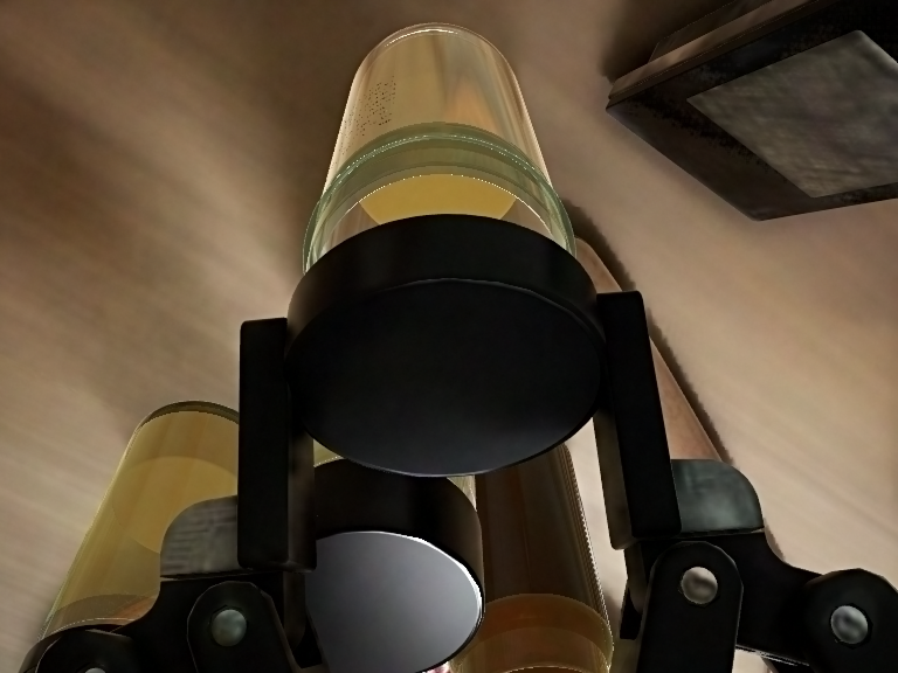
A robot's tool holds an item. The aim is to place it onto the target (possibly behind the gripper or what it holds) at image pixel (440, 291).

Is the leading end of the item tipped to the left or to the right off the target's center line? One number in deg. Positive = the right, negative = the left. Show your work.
Leading end at (444, 332)
10 mm back along its center line: (447, 380)
If it were straight, that would be at (445, 367)
The difference has a component of 0.7 px to the right
At about 6.46 px/mm, that's 0.7 / 6.46 = 0.1 mm
Its rear end leans asin(0.1 / 10) = 1° that way, so its leading end points to the left
Answer: -1
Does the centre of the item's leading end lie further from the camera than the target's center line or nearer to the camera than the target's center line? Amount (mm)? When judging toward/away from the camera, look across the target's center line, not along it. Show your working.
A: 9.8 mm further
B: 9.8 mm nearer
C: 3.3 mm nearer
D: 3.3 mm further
Leading end at (444, 332), target at (440, 291)
Gap along the axis ≈ 7.8 mm
Pushed straight on, it lands at (443, 308)
Its miss has a component of 16.8 px further from the camera
Scale that way ≈ 5.08 px/mm
Offset = 16.8 / 5.08 = 3.3 mm
Answer: D
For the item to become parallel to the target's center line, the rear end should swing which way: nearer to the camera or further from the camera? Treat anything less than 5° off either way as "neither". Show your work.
Leading end at (444, 332)
10 mm back along its center line: (447, 380)
If it were straight, that would be at (445, 367)
The difference has a component of 14.7 px further from the camera
At about 5.3 px/mm, that's 14.7 / 5.3 = 2.8 mm
Its rear end leans asin(2.8 / 10) = 16° that way, so its leading end points nearer to the camera
Answer: nearer
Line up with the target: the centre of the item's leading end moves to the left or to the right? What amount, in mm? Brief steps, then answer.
Leading end at (444, 332), target at (440, 291)
Gap along the axis ≈ 7.8 mm
Pushed straight on, it lands at (443, 308)
Its miss has a component of 2.3 px to the right
Scale that way ≈ 5.86 px/mm
Offset = 2.3 / 5.86 = 0.4 mm
Answer: 0.4 mm left
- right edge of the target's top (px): (576, 287)
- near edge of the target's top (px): (436, 161)
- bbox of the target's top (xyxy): [306, 165, 573, 398]
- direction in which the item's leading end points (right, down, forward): [-0.04, -0.75, 0.66]
